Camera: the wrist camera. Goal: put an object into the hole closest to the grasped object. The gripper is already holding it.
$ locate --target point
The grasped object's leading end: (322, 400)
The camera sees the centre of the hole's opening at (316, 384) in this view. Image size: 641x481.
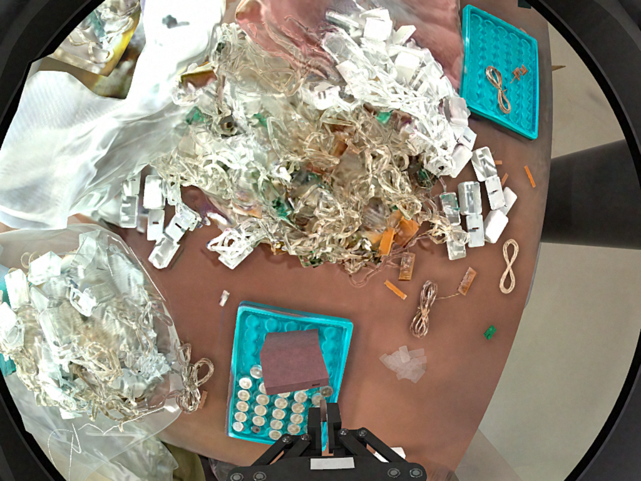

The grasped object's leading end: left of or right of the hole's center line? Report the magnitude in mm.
right, 1.4 mm
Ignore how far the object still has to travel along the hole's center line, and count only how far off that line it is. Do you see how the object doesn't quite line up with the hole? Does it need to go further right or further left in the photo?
It needs to go further left.
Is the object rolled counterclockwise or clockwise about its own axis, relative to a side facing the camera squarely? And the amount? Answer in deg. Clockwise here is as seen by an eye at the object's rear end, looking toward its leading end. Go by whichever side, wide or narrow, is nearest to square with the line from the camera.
Can't tell exactly from this view: probably between 46° clockwise and 26° counterclockwise. A closer look or another angle would help.
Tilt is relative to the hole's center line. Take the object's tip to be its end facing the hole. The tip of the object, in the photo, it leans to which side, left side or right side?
right
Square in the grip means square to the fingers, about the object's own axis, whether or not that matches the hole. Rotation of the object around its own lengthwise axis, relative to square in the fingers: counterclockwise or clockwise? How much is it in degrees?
Hard to tell from this view: probably between 29° clockwise and 43° counterclockwise. I'd look again from closer, or from another side.
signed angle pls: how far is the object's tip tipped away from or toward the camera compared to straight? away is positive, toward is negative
+25°
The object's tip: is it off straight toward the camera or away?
Away, by 25°.
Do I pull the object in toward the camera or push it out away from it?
Pull it in toward the camera, 15.4 mm.
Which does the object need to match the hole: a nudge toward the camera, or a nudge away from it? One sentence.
It needs a nudge toward the camera.
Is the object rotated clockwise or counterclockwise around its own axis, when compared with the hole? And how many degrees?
Can't tell exactly from this view: probably between 64° clockwise and 8° counterclockwise. A closer look or another angle would help.
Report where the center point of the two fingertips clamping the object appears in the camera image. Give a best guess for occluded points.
(323, 410)
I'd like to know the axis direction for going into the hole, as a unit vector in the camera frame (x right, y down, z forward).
[-0.24, -0.52, 0.82]
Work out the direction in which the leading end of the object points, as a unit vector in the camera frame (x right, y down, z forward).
[-0.02, -0.16, 0.99]
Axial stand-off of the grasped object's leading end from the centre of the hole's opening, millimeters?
4.4 mm
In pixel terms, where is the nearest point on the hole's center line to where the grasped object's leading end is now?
(317, 390)
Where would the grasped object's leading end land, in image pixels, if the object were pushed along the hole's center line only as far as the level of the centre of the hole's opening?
(321, 394)
